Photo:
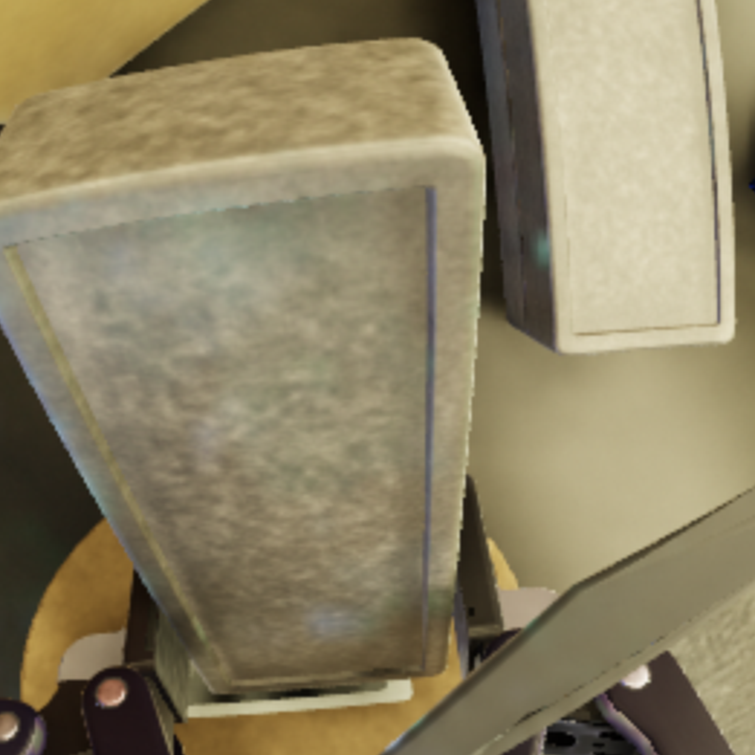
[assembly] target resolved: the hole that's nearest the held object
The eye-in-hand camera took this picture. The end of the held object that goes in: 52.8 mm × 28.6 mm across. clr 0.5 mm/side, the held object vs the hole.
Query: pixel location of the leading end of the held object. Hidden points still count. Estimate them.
(324, 632)

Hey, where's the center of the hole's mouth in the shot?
(266, 644)

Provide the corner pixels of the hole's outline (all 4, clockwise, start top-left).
(159, 600), (374, 581), (387, 690), (153, 707)

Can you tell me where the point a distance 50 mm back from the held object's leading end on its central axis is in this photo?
(296, 513)

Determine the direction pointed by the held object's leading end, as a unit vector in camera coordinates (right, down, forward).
[0.08, 0.59, 0.81]

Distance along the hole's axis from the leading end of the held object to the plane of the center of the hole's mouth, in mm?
5.2 mm

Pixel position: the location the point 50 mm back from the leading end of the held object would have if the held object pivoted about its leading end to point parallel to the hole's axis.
(301, 494)

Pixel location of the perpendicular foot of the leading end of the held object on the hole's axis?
(263, 633)

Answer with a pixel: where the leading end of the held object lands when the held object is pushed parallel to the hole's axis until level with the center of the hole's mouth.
(326, 643)

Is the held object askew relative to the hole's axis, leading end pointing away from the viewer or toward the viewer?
Away

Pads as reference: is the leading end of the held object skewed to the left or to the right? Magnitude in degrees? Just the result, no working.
Left, 1 deg

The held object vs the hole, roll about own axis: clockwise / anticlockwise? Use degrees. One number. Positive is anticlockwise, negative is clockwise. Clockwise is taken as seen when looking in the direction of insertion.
-1

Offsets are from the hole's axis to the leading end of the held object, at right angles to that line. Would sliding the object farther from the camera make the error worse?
No

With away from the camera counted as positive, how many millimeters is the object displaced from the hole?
-3.4 mm

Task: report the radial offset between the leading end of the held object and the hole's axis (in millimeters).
14.1 mm
